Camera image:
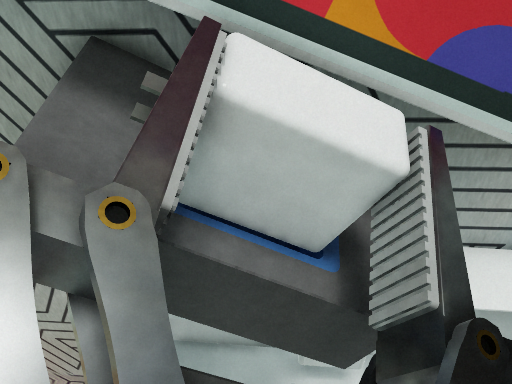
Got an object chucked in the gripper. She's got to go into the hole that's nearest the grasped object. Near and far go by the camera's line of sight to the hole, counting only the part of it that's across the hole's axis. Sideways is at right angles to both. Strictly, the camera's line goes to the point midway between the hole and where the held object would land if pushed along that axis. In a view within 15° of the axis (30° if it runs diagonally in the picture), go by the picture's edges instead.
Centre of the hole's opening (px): [249, 199]
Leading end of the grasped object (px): [246, 199]
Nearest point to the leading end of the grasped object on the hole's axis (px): [251, 195]
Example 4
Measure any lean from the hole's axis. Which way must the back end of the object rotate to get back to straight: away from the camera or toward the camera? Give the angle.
Away from the camera, 6°
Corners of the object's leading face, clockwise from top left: [177, 142], [319, 200], [316, 256], [159, 197]
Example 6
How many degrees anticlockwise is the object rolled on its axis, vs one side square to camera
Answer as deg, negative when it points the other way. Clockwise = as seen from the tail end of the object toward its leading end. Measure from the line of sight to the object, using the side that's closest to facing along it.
21
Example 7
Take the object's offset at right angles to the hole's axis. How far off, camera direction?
3 mm too close to the camera.
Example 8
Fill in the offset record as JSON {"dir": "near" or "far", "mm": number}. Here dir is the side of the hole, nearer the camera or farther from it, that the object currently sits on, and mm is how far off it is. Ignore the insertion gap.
{"dir": "near", "mm": 3}
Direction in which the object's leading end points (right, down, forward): [-0.42, 0.54, 0.73]
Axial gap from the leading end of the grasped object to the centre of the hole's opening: 0.2 cm
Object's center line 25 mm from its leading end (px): [279, 155]
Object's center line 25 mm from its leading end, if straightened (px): [281, 150]
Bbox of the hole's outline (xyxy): [157, 139, 323, 261]
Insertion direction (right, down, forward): [-0.44, 0.61, 0.66]
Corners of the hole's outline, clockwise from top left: [176, 139], [322, 201], [323, 261], [157, 197]
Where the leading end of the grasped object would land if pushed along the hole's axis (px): [244, 203]
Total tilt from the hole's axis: 6 degrees
